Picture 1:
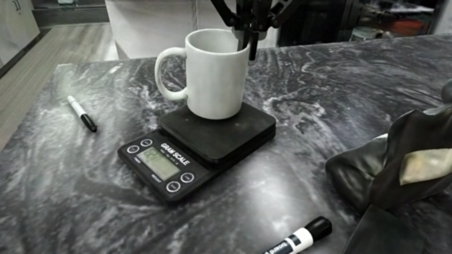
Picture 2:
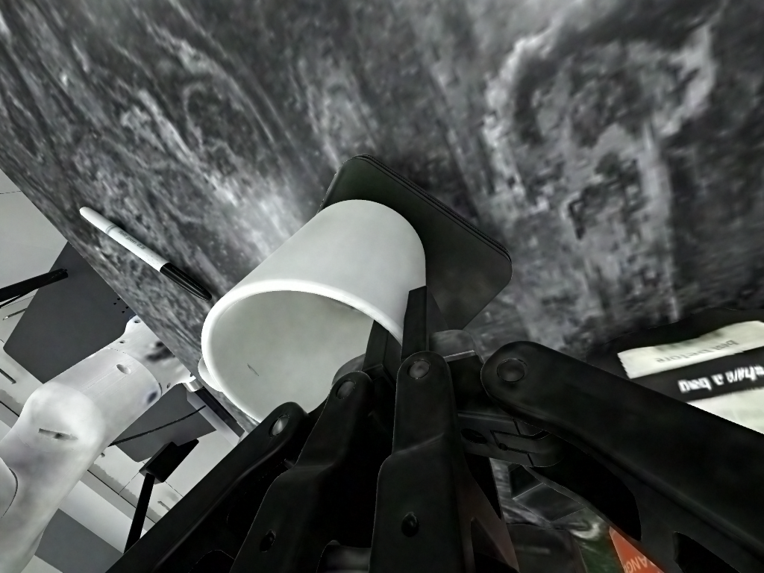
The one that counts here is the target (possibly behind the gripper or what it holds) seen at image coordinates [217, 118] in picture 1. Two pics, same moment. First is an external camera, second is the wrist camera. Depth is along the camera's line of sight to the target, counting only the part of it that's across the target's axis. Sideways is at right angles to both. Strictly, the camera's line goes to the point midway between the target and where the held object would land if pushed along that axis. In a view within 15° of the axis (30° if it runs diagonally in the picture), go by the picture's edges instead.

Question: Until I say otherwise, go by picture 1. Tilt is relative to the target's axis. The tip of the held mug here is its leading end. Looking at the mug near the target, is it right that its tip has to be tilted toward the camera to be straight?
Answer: Yes

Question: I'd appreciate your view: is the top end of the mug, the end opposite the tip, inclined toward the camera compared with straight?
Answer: Yes

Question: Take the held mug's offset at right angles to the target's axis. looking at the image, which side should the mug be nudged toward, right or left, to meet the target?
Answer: right

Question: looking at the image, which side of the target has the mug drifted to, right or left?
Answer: left

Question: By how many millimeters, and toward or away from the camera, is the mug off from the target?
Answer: 25 mm away from the camera.

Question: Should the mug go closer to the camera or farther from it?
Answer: Closer

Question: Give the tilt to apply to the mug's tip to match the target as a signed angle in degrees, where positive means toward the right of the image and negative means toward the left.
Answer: +4°

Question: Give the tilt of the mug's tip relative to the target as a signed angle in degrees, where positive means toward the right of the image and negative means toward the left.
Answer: -4°
